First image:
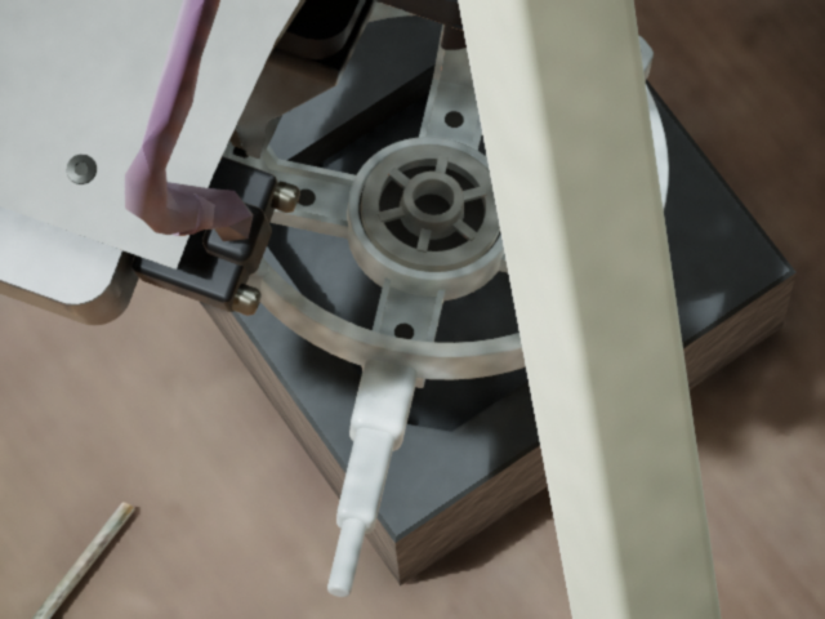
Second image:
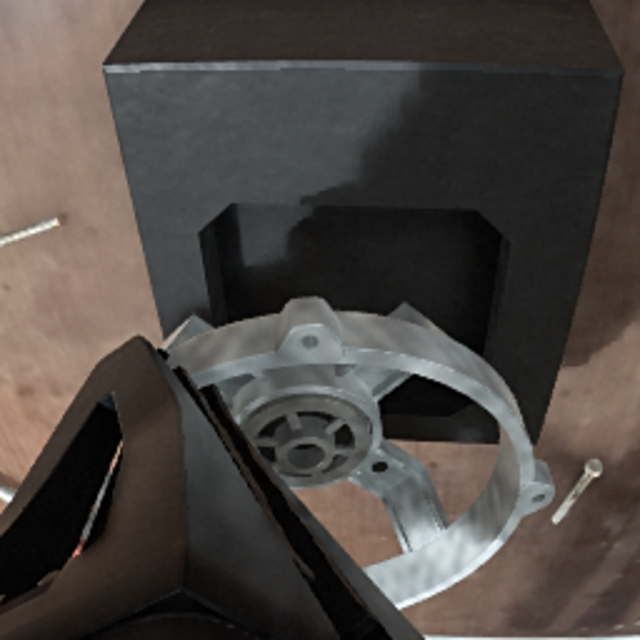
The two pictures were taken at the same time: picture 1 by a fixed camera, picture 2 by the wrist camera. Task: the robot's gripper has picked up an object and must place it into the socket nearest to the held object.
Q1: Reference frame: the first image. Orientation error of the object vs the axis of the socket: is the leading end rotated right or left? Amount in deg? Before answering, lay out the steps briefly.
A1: Leading end at [428, 230]
20 mm back along its center line: [436, 177]
If it were straight, that would be at [426, 194]
The difference has a component of 10.8 px right
At about 5.17 px/mm, that's 10.8 / 5.17 = 2.1 mm
Its rear end leans asin(2.1 / 20) = 6° that way, so its leading end points left
So: left, 6°

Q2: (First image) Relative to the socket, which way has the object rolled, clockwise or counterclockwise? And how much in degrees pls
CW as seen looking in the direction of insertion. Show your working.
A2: Across its leading end, its midline runs from [304, 296] to [549, 165]
Matched to the socket, that would run from [306, 299] to [547, 162]
So it's rolled about 1° clockwise
So: clockwise, 1°

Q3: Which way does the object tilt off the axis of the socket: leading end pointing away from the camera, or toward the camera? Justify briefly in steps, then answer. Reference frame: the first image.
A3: If it were straight, the object would be seen about 20° from end-on
It's seen about 31° from end-on
Its rear end leans 31 - 20 = 11° away from the camera, so its leading end points toward the camera
So: toward

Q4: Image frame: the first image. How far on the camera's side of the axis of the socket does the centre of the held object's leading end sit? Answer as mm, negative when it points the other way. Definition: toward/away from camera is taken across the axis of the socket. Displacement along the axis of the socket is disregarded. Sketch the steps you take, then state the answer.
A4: The first image: leading end at [428, 230], socket at [459, 233]
The second image: leading end at [302, 411], socket at [353, 322]
Let g be the gap along the axis, d the offset away from the first image's camera, and s the offset to the right in the first image
s ≈ -6.2 mm
In the first image it looks 1.0 mm out along the axis: 0.34 g + 0.94 d + 0.01 s = 1.0
In the second image it looks 20.4 mm out along the axis: 0.72 g - 0.61 d + 0.33 s = 20.4
Solving: g = 24.6 mm, d = -7.8 mm
So: 7.8

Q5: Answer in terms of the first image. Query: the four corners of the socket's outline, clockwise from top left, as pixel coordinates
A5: [231, 196], [499, 22], [690, 271], [417, 454]

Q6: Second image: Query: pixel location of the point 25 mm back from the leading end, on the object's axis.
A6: [308, 503]

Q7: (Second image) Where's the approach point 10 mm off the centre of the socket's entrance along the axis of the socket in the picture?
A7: [350, 354]

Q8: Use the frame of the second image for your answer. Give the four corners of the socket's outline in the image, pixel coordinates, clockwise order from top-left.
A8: [192, 202], [516, 211], [479, 418], [226, 403]

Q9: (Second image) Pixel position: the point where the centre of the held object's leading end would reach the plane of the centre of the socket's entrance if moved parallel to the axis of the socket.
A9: [314, 330]

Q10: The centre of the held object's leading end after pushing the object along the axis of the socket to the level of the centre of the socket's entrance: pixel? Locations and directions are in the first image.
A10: [431, 270]

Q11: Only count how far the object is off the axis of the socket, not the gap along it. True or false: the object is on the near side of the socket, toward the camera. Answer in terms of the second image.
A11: False

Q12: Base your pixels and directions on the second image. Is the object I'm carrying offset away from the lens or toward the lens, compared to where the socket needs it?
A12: It's offset away from the lens.

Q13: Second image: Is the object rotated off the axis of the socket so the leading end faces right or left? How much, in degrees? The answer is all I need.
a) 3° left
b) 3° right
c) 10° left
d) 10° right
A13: c

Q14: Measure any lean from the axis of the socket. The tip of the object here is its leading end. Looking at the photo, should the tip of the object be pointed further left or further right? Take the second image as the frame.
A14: It should be pointed further right.
